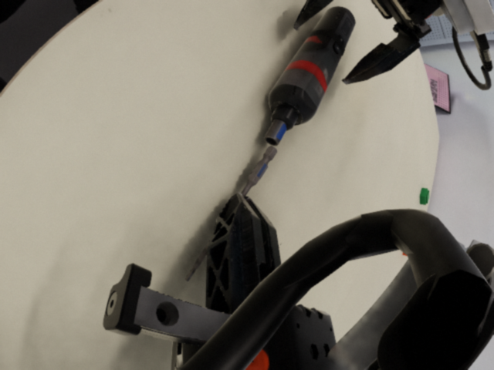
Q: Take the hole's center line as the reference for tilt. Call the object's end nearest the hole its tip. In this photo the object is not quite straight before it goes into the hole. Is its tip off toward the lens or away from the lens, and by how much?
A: Toward the lens, 6°
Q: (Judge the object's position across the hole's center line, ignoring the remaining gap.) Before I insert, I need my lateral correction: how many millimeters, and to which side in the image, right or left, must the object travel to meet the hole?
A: 3.6 mm, left
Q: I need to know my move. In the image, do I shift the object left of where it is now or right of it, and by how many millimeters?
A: Left of it, 3.6 mm
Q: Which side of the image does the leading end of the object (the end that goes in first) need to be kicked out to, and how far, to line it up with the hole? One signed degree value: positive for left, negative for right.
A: 4°
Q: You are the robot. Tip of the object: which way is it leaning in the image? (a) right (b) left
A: a
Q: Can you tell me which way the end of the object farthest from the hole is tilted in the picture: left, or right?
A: Left
